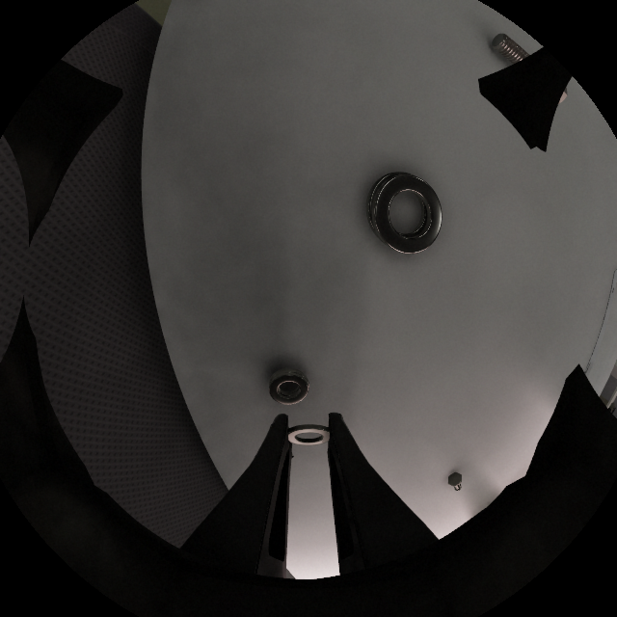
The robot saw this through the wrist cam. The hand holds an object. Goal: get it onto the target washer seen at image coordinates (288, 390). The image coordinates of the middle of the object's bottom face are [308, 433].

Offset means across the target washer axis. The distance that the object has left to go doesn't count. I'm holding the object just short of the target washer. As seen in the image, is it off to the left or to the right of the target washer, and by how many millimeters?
To the right, 6 mm

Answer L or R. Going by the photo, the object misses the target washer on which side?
R

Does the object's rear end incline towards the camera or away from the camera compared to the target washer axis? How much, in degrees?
away, 17°

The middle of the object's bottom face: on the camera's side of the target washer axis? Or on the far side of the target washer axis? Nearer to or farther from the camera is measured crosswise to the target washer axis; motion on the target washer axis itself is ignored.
far side

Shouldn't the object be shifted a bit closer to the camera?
Yes
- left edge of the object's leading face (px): [284, 434]
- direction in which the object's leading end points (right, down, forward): [-0.02, -0.61, 0.79]
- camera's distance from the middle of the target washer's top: 12.1 cm
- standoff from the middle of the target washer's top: 27 mm
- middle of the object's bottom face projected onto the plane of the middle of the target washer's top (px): [301, 392]
